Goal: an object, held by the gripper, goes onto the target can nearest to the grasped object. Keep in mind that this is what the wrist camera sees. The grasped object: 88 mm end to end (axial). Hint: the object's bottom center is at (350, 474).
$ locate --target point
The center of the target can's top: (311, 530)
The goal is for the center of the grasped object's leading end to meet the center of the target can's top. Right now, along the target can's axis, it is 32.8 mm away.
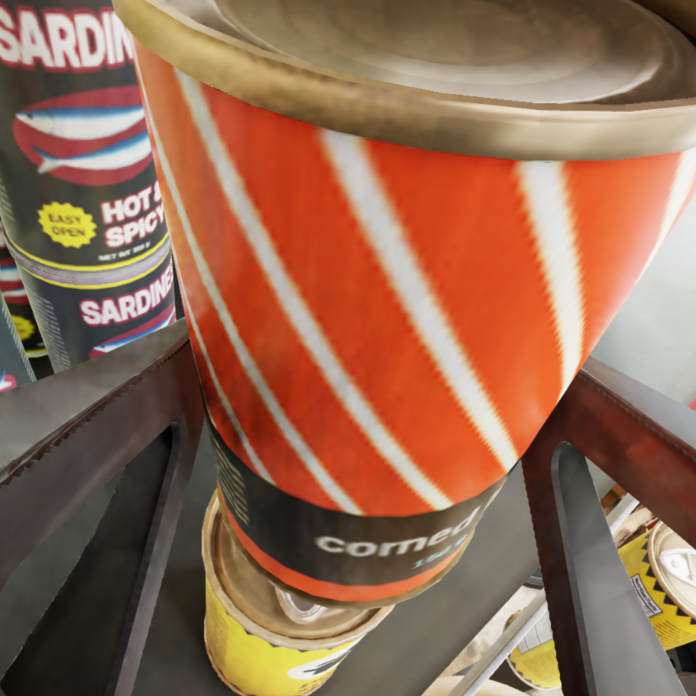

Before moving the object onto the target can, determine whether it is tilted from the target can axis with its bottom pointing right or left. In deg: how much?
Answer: 6 deg right
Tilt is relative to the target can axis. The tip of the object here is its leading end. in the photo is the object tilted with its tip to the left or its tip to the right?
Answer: right
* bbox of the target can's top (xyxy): [202, 439, 413, 648]
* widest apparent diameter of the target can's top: 215 px
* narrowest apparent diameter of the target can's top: 207 px
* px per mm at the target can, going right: 4.0
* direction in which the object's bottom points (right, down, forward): [-0.09, 0.63, 0.77]
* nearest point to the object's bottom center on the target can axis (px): (334, 468)
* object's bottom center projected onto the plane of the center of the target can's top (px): (324, 535)
